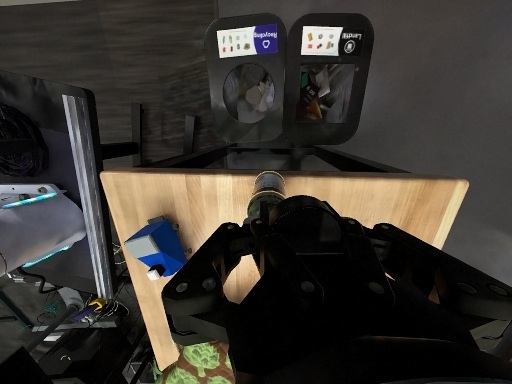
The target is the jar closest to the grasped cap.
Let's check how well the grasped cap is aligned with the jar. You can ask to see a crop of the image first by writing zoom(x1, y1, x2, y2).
zoom(230, 120, 410, 300)
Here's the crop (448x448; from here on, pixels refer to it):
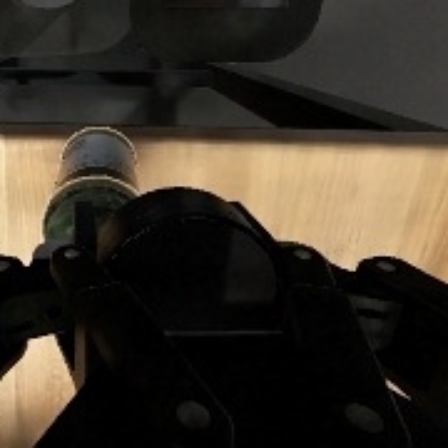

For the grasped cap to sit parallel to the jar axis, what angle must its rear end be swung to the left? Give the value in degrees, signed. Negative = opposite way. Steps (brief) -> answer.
Leading end at (172, 261)
10 mm back along its center line: (179, 279)
If it were straight, that would be at (177, 279)
The difference has a component of 1.9 px to the right
At about 3.55 px/mm, that's 1.9 / 3.55 = 0.5 mm
Its rear end leans asin(0.5 / 10) = 3° that way, so its leading end points to the left
Final answer: +3

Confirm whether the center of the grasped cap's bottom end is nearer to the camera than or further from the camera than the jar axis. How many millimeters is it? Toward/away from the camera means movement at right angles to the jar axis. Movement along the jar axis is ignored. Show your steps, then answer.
Leading end at (172, 261), jar at (95, 255)
Gap along the axis ≈ 29.1 mm
Pushed straight on, it lands at (160, 221)
Its miss has a component of 27.2 px nearer to the camera
Scale that way ≈ 2.35 px/mm
Offset = 27.2 / 2.35 = 11.6 mm
Final answer: Nearer, 11.6 mm
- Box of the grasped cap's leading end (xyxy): [92, 186, 254, 328]
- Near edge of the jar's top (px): (88, 206)
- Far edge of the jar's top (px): (101, 300)
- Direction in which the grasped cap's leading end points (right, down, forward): [0.03, -0.33, 0.94]
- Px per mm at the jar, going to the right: 2.6
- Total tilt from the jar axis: 3°
